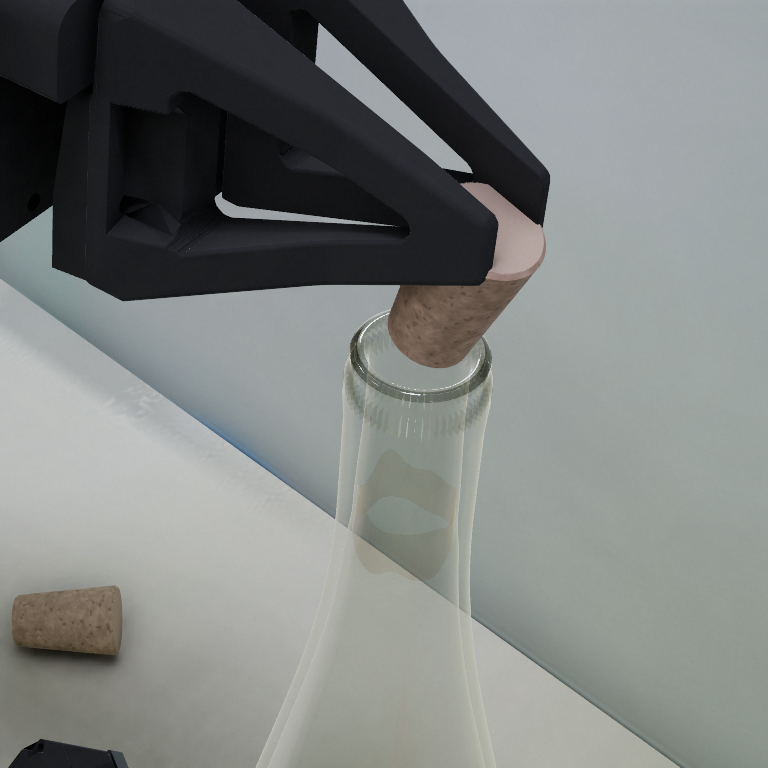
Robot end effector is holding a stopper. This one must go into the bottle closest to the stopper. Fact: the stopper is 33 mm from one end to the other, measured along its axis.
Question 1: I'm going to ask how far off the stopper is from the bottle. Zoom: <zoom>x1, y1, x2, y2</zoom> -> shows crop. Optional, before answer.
<zoom>300, 220, 520, 440</zoom>
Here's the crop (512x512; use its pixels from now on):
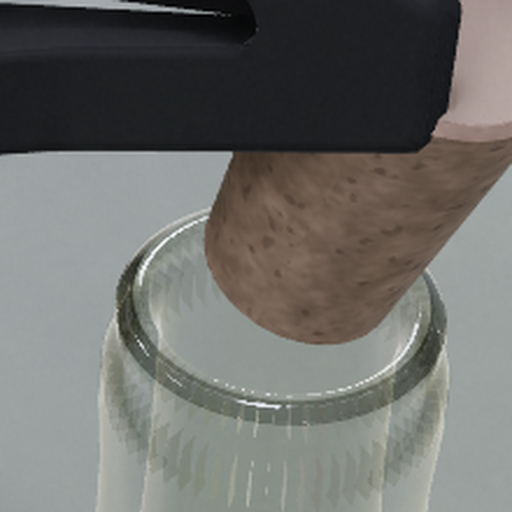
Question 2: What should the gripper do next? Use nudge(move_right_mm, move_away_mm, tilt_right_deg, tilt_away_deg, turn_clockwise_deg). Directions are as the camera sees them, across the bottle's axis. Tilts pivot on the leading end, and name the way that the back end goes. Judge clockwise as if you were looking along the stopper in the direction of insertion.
nudge(-0.8, 1.6, -17, 9, 0)
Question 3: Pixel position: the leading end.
(295, 268)
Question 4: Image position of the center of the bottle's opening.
(282, 301)
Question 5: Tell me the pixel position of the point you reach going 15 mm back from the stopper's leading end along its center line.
(359, 159)
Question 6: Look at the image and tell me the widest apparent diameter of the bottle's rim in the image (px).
261 px
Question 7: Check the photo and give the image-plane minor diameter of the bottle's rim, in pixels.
171 px
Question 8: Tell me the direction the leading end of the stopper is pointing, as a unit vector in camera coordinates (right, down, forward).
[-0.33, 0.57, 0.75]
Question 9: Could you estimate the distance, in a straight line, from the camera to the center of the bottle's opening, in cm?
51.7 cm
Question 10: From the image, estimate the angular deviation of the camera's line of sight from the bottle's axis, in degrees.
49°
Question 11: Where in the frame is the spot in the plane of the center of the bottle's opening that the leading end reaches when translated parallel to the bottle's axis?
(291, 315)
